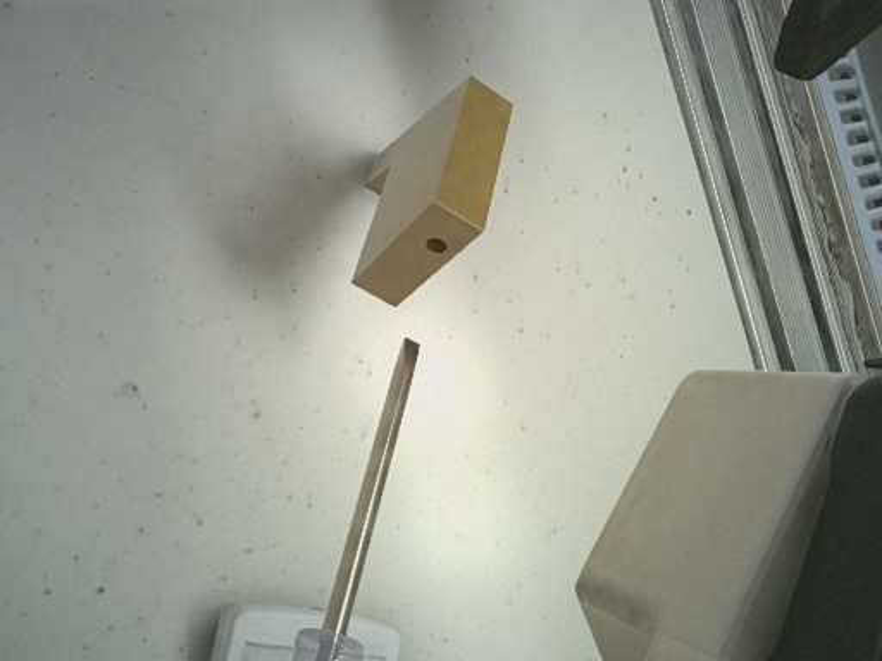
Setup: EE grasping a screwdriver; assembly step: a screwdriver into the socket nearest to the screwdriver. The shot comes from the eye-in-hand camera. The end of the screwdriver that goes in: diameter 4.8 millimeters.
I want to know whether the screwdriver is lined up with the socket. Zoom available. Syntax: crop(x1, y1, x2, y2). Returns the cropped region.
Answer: crop(360, 190, 640, 470)
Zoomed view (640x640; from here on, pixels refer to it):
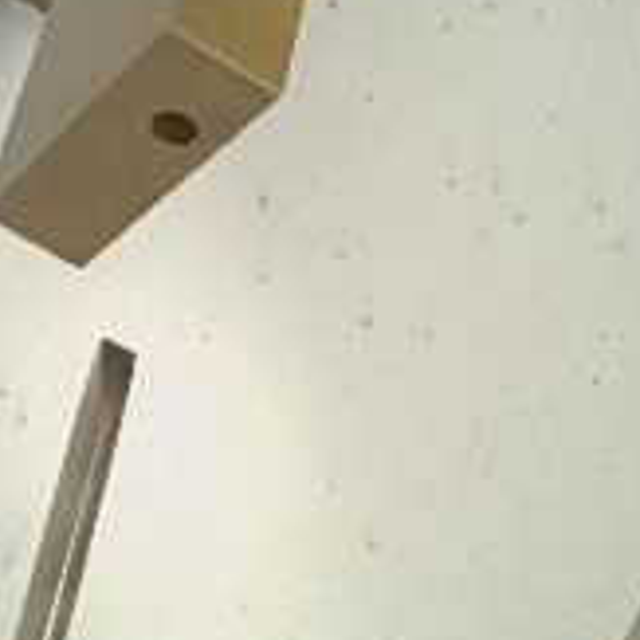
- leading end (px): (118, 346)
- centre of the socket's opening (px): (174, 128)
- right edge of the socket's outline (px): (198, 135)
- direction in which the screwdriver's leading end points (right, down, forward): [0.20, -0.80, 0.57]
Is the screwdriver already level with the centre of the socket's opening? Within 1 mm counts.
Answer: no
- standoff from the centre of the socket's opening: 29.9 mm
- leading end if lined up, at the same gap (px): (117, 337)
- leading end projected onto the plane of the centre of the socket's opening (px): (175, 137)
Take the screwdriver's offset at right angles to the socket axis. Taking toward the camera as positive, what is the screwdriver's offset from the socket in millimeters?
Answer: -1.5 mm
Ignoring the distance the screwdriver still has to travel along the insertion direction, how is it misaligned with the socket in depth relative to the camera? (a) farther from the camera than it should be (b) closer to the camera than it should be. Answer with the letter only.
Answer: a
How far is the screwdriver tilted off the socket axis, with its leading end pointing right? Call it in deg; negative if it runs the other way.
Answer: 0
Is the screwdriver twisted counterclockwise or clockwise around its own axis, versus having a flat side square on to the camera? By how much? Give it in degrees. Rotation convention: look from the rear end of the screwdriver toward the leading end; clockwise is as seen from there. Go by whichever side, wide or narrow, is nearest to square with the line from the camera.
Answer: Can't tell exactly from this view: somewhere between 35° clockwise and 1° clockwise. A closer look or another angle would help.
